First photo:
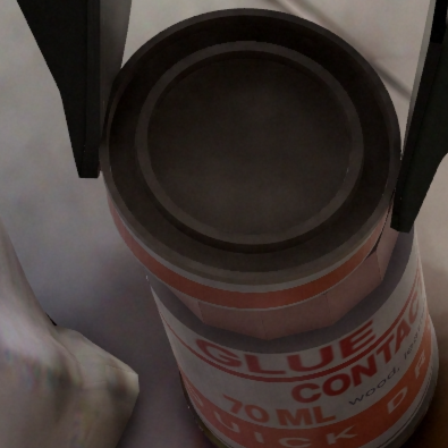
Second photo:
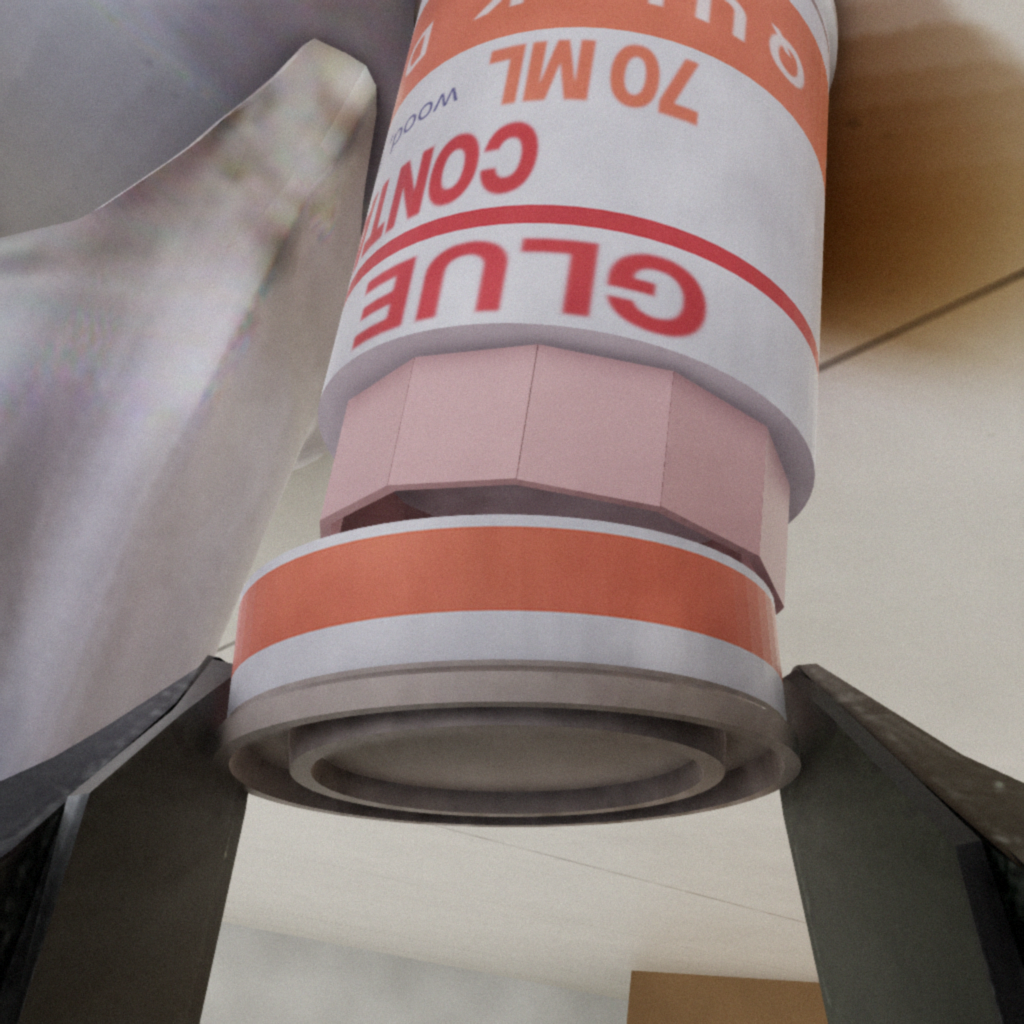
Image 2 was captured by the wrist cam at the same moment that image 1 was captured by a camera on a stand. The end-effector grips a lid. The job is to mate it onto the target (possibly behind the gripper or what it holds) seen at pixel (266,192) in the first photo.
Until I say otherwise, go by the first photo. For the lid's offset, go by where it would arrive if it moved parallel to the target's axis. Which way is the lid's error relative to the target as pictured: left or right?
Left

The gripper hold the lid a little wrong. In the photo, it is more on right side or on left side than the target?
Left side

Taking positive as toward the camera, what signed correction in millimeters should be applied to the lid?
+1.6 mm

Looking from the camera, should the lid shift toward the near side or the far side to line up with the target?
Near side

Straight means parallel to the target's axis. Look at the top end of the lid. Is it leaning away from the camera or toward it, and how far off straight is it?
Toward the camera, 3 degrees

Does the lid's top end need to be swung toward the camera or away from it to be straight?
The top end needs to be swung away from the camera.

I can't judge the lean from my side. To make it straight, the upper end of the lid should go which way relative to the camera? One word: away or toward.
away

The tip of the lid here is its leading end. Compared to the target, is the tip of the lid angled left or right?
Left.

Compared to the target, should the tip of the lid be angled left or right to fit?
Right.
